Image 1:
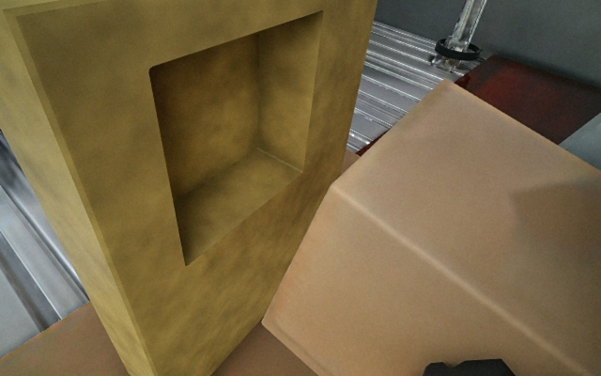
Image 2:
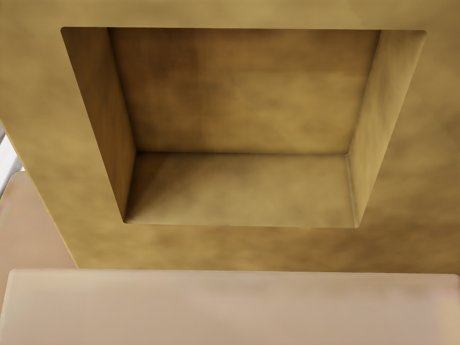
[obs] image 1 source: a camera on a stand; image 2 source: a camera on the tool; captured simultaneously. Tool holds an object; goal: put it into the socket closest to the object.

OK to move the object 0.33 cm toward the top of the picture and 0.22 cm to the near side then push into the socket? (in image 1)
Not yet. Tilt the object's tail end 9° toward the top of the picture and 9° to the near side, pivoting on its leading end. Then make that move, and guide it straight in.
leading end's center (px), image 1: (350, 202)
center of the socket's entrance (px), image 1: (254, 139)
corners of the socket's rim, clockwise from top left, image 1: (147, 68), (323, 9), (303, 172), (185, 267)
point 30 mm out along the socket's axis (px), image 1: (338, 183)
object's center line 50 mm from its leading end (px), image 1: (519, 328)
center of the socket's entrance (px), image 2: (241, 149)
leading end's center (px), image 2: (234, 311)
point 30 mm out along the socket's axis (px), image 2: (238, 277)
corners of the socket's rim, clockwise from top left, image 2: (58, 26), (428, 30), (358, 228), (123, 223)
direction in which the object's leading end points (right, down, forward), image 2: [0.02, -0.91, 0.42]
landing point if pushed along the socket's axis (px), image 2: (238, 160)
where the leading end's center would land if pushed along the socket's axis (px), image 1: (252, 150)
